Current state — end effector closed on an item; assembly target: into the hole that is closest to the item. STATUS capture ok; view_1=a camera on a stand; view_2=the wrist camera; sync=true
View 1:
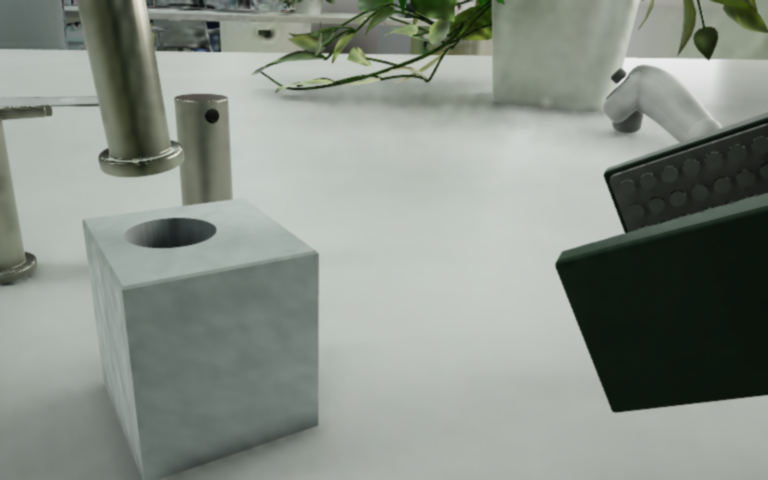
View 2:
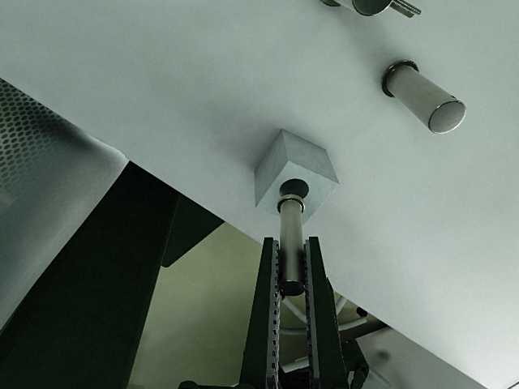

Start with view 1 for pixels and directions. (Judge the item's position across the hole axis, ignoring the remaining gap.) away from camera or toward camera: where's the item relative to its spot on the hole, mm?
toward camera, 1.4 mm
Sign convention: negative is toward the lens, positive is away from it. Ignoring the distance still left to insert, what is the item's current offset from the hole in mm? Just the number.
-1.4
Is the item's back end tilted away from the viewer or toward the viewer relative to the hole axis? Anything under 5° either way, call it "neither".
neither
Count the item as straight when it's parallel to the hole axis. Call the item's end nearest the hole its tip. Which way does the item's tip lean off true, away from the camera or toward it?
Away
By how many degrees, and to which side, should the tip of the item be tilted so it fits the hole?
5° to the left
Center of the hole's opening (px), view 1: (171, 232)
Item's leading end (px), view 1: (143, 164)
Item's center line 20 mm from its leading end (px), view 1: (126, 76)
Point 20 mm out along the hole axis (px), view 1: (164, 151)
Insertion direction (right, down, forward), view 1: [-0.04, 0.94, 0.35]
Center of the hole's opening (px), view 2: (294, 190)
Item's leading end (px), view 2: (290, 204)
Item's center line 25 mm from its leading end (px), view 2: (291, 231)
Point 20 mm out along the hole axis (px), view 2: (297, 209)
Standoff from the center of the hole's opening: 1.74 cm
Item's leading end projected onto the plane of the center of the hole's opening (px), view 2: (287, 188)
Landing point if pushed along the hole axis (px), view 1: (150, 235)
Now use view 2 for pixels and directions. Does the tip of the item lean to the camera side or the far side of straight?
It leans to the far side, by 2°.
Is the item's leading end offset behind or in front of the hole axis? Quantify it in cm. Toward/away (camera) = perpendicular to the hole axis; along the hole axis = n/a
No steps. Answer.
0.30 cm in front
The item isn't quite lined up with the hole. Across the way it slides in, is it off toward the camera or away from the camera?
toward
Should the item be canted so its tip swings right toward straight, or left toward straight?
Left
